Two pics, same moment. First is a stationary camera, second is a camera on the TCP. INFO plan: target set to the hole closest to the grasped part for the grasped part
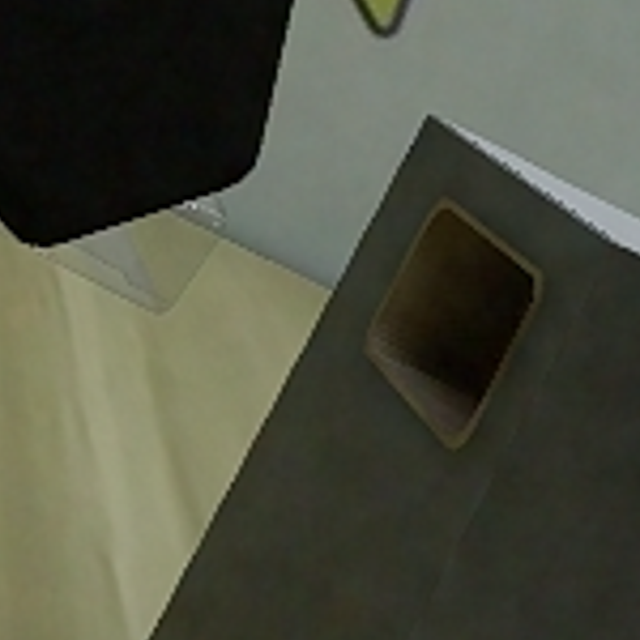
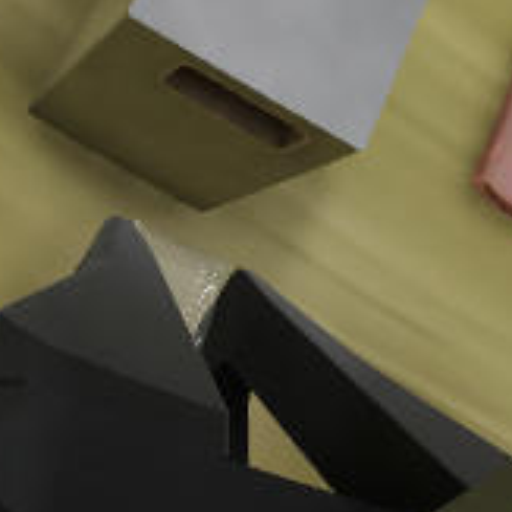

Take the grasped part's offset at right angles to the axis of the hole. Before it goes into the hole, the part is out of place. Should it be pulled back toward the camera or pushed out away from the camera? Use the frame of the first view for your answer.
Pushed out
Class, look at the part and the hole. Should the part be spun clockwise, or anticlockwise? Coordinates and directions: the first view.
anticlockwise
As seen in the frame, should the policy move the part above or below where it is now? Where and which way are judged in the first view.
Above
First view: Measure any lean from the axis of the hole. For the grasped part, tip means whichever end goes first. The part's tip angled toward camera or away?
away
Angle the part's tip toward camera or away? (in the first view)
toward
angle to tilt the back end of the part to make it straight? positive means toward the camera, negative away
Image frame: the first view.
-7°
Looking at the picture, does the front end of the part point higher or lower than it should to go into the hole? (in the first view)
lower
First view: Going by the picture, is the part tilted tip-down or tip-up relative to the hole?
tip-down
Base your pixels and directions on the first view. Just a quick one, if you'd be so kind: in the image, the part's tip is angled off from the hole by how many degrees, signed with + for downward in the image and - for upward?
+2°
